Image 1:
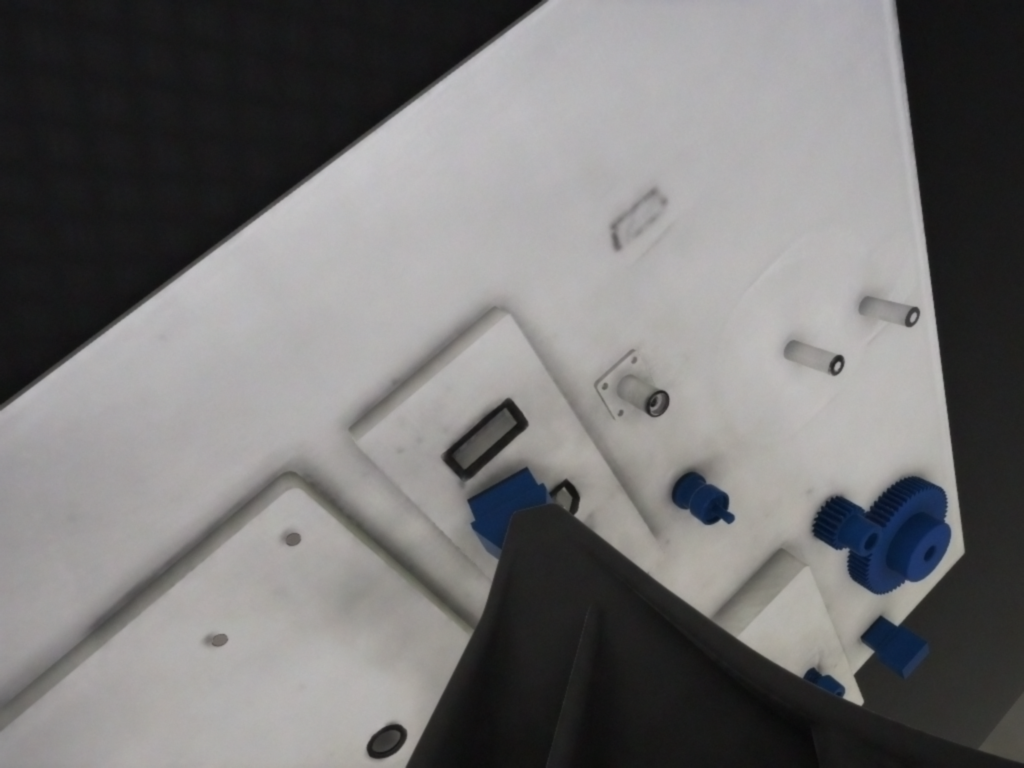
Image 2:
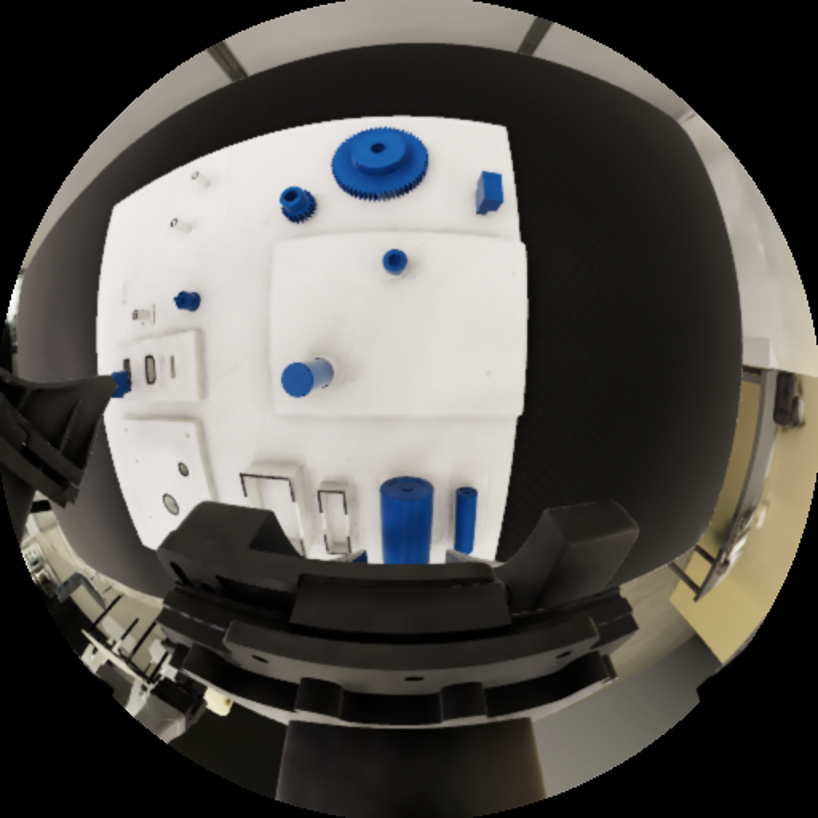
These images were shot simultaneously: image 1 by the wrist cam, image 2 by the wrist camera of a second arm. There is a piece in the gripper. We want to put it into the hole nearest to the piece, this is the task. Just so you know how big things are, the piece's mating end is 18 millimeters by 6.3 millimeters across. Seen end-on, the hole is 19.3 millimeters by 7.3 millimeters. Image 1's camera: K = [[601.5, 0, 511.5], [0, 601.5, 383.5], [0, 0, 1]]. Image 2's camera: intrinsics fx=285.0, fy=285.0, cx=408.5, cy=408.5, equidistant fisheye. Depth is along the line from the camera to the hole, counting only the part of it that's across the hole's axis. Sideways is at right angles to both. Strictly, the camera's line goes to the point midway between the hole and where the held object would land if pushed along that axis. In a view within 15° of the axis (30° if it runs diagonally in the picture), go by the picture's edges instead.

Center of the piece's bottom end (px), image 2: [127, 380]
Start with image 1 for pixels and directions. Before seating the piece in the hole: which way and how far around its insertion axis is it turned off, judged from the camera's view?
clockwise 8°
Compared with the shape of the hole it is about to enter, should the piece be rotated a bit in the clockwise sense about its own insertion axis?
No
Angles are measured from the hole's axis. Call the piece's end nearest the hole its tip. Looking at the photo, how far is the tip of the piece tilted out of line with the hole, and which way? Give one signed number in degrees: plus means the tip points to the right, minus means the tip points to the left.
10°
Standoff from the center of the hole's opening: 7.5 mm
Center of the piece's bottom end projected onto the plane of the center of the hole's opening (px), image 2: [133, 378]
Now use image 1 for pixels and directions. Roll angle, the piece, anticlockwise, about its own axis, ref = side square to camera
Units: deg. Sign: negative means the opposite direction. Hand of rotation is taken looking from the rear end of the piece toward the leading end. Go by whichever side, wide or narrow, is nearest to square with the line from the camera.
+2
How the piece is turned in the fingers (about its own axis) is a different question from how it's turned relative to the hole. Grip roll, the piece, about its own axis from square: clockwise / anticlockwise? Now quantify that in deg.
8 degrees clockwise
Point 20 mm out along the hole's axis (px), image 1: [521, 473]
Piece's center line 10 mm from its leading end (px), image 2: [119, 384]
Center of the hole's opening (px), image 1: [485, 439]
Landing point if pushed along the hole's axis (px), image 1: [489, 478]
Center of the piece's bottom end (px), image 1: [501, 491]
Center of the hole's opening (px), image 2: [127, 372]
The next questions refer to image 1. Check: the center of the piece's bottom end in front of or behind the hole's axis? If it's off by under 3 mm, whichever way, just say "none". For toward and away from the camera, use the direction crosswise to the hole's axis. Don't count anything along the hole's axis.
Behind
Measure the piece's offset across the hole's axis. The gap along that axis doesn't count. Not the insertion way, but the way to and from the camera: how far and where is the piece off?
10.3 mm too far from the camera
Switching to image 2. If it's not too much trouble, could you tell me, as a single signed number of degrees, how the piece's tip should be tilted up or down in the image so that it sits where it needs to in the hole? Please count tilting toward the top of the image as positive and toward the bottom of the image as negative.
-10°
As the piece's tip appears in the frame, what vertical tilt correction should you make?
Tip tilted down
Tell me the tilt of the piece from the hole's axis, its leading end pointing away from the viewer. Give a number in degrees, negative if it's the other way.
-1
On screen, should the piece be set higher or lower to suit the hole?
higher
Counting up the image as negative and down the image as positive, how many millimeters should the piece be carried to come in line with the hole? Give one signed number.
-6.2 mm
